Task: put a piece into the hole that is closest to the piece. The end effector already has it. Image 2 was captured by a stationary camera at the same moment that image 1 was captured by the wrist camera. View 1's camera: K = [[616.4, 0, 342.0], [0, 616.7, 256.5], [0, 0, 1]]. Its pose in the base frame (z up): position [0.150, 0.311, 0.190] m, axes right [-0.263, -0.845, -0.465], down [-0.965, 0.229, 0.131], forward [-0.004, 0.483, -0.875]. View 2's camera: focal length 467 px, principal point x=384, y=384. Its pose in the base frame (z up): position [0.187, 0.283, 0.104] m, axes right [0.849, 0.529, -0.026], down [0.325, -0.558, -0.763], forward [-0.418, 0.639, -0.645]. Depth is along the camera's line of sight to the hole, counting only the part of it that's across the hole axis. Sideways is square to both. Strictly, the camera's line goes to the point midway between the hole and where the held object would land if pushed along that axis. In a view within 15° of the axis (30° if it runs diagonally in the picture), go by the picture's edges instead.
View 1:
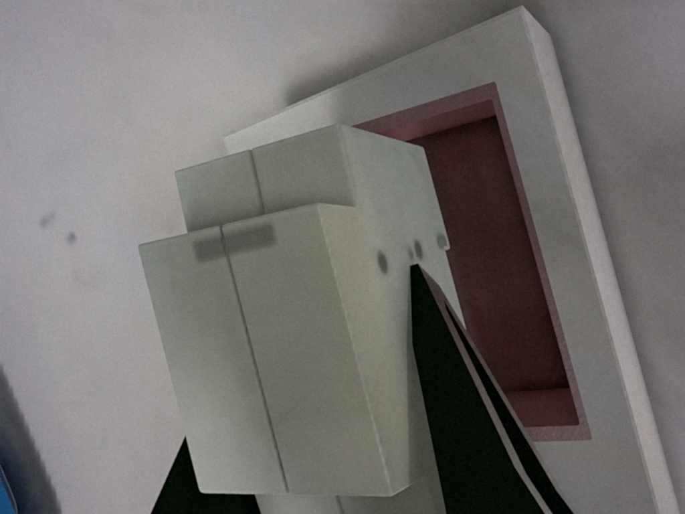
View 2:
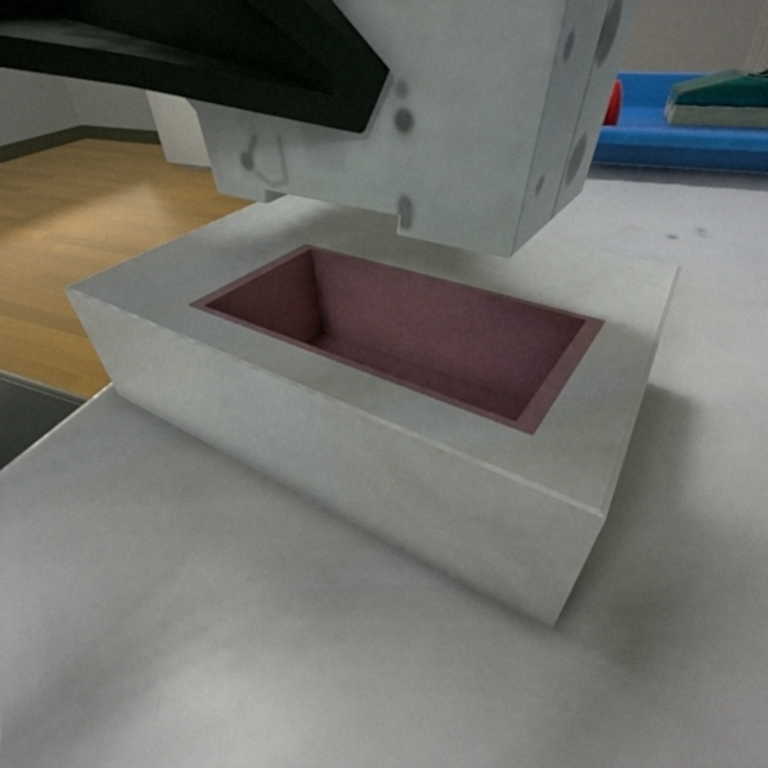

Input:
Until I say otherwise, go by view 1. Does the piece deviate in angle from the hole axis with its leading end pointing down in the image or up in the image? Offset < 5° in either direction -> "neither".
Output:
neither
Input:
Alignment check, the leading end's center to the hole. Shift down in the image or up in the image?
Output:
up
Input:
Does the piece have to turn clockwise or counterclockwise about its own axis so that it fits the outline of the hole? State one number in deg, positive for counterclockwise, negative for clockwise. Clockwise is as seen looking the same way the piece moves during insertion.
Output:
0
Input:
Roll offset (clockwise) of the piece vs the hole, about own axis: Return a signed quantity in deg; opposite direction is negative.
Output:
0
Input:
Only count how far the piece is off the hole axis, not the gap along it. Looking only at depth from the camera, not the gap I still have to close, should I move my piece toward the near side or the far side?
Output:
Toward the near side.
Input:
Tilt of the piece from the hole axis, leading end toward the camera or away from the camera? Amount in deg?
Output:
away, 1°
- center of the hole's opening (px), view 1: x=456, y=275
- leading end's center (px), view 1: x=392, y=316
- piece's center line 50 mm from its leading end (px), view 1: x=264, y=393
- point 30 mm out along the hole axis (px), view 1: x=410, y=298
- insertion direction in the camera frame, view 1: [0.47, -0.13, 0.88]
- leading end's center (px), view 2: x=390, y=195
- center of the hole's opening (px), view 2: x=387, y=312
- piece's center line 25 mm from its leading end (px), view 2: x=384, y=49
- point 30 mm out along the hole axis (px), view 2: x=383, y=172
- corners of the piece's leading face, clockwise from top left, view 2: x=218, y=196, x=311, y=155, x=581, y=194, x=525, y=262
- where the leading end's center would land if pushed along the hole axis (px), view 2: x=392, y=292
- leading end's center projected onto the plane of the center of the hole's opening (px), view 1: x=429, y=296
